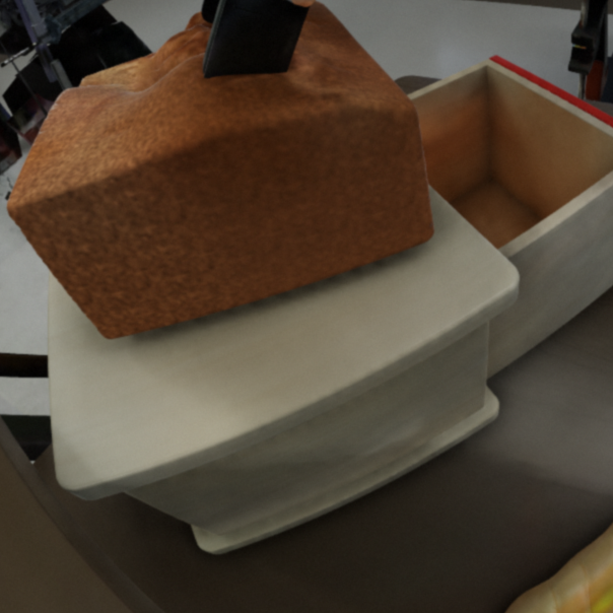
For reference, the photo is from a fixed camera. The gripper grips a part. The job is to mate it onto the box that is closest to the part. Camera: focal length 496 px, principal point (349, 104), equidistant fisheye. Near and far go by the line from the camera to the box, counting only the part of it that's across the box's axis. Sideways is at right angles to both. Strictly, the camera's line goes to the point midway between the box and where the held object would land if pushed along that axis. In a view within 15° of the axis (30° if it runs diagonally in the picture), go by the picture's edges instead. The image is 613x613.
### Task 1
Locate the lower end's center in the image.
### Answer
(246, 201)

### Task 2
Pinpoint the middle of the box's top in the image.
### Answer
(221, 241)

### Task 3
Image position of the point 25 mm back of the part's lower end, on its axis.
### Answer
(224, 148)

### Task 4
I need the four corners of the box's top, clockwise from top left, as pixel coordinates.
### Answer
(52, 203), (327, 86), (530, 277), (56, 496)

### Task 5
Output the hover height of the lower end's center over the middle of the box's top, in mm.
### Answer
3.8 mm

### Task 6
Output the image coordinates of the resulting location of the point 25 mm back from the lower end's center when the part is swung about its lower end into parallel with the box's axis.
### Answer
(224, 149)

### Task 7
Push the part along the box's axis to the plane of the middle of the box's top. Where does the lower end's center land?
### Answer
(249, 209)

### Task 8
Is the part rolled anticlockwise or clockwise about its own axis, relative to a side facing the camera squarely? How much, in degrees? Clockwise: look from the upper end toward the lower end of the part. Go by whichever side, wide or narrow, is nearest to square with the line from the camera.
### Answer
Clockwise, 8 degrees

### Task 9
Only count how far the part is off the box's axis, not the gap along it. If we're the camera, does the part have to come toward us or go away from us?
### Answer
toward us

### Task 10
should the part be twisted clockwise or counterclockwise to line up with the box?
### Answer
counterclockwise

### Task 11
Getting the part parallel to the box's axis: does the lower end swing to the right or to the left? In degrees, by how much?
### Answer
Right, 1 degree

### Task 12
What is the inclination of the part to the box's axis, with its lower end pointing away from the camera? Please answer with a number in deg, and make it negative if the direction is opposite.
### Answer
-1

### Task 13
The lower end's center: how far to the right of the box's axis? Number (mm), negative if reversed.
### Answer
14.8

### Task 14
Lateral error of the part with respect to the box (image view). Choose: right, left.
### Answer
Right
